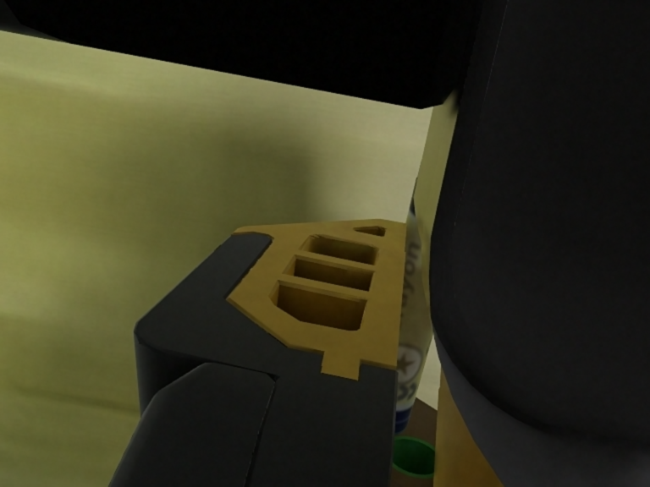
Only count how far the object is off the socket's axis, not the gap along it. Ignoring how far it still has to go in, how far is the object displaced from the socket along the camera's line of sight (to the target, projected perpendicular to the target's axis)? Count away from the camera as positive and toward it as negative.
+3.1 mm

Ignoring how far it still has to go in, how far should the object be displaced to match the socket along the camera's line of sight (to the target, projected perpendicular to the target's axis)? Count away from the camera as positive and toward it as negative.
-3.1 mm

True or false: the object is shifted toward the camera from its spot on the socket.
False

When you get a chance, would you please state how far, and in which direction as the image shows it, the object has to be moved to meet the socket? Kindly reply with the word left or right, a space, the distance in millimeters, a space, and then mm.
right 8.0 mm

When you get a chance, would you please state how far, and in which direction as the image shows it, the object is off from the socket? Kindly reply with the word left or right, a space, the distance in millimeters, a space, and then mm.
left 8.0 mm

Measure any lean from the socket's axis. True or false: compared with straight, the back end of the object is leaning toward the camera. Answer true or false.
true

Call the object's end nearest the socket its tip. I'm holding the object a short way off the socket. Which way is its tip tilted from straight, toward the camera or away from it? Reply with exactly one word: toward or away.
away

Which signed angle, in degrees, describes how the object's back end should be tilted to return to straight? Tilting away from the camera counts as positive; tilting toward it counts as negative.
+8°
